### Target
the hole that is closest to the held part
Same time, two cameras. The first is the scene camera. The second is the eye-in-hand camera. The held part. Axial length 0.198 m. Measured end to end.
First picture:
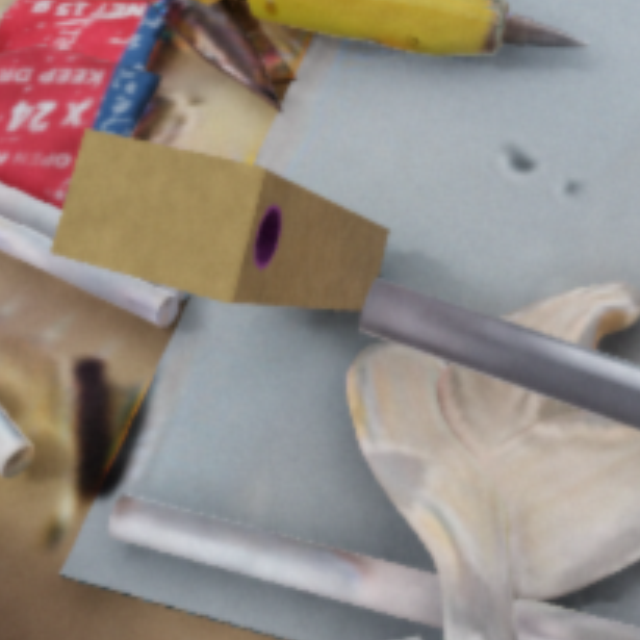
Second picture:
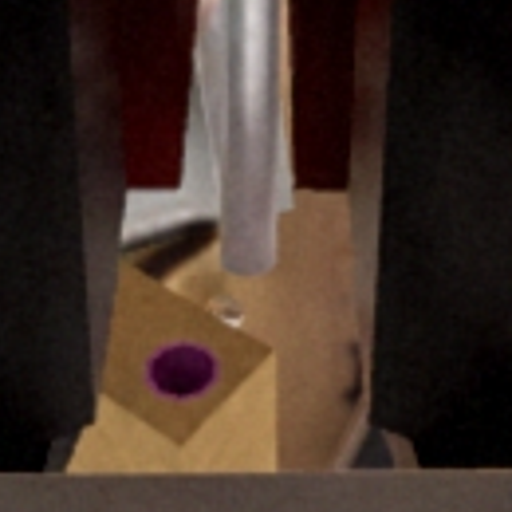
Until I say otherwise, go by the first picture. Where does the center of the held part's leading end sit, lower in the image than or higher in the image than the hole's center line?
Lower
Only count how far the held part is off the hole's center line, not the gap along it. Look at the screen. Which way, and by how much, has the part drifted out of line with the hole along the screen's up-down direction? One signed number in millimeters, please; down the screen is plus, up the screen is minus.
+5.3 mm
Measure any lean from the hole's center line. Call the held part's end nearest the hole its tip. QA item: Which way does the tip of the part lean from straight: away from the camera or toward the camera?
The tip leans 2° toward the camera.
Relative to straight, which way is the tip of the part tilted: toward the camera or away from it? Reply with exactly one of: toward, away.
toward
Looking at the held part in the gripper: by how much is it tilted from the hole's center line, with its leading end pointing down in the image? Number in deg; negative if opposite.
-4
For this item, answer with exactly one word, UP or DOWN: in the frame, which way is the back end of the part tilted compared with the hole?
DOWN
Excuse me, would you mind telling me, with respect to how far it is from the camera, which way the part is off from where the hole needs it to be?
Too near the camera
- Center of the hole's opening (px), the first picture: [268, 236]
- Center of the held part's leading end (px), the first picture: [368, 303]
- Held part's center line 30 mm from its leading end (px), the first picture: [613, 389]
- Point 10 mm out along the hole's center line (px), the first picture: [334, 253]
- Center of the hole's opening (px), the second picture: [182, 370]
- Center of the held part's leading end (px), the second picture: [248, 259]
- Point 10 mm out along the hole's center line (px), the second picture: [179, 309]
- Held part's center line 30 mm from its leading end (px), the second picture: [249, 32]
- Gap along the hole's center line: 17.6 mm
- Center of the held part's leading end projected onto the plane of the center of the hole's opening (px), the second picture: [249, 368]
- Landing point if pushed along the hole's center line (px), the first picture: [242, 270]
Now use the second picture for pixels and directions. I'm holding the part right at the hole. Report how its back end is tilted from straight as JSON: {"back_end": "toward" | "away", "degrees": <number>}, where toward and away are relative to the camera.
{"back_end": "away", "degrees": 5}
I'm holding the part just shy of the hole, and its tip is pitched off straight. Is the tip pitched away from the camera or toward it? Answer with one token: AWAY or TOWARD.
TOWARD
